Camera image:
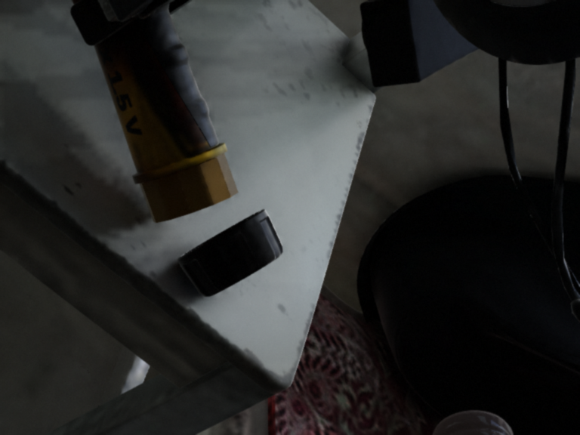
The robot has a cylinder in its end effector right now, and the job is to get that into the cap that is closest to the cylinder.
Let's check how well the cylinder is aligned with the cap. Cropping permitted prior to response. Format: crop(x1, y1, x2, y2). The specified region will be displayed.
crop(0, 0, 350, 350)
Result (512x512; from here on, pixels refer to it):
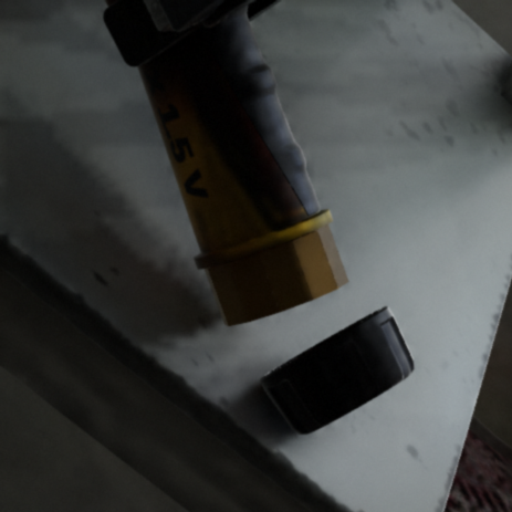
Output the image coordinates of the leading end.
(286, 303)
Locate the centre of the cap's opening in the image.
(323, 342)
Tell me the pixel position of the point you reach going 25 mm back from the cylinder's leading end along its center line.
(262, 236)
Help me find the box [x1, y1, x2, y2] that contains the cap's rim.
[264, 308, 381, 375]
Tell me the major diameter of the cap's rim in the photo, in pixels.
135
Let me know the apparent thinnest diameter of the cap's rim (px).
3
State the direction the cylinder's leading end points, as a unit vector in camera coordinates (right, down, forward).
[0.33, 0.93, 0.12]
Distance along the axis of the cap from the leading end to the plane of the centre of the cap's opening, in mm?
18 mm
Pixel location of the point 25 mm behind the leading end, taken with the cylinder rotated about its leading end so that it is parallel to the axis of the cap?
(250, 241)
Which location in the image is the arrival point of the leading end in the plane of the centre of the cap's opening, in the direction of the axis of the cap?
(312, 348)
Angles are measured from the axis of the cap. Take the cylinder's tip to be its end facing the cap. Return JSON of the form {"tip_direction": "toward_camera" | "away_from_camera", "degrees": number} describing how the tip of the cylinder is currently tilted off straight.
{"tip_direction": "away_from_camera", "degrees": 6}
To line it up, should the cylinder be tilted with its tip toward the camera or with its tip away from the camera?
Tilt it 6° with its tip toward the camera.
